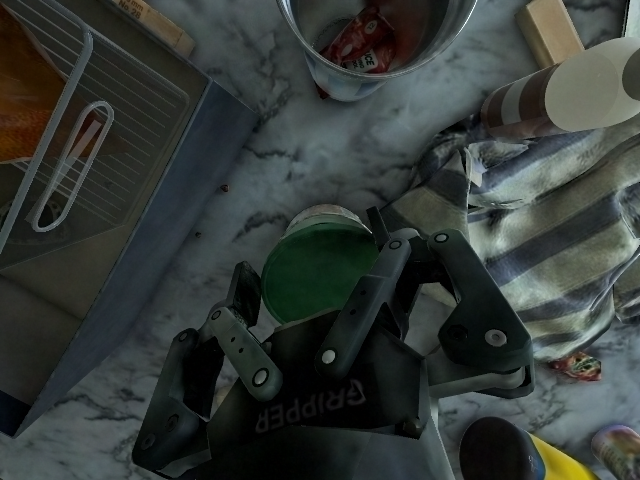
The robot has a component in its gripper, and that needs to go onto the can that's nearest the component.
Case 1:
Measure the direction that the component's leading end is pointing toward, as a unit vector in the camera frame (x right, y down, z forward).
[-0.02, -0.51, 0.86]
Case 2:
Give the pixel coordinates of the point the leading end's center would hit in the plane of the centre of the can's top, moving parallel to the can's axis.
(329, 269)
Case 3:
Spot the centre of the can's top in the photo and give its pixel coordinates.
(328, 268)
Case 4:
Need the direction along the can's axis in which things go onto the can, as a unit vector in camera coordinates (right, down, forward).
[0.00, -0.23, 0.97]
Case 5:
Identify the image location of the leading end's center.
(330, 283)
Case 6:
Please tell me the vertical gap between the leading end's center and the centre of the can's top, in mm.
29.5
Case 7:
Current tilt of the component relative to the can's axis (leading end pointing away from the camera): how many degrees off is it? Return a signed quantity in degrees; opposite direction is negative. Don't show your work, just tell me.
-16.9
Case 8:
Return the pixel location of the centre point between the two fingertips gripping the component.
(308, 237)
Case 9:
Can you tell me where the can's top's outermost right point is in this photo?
(384, 262)
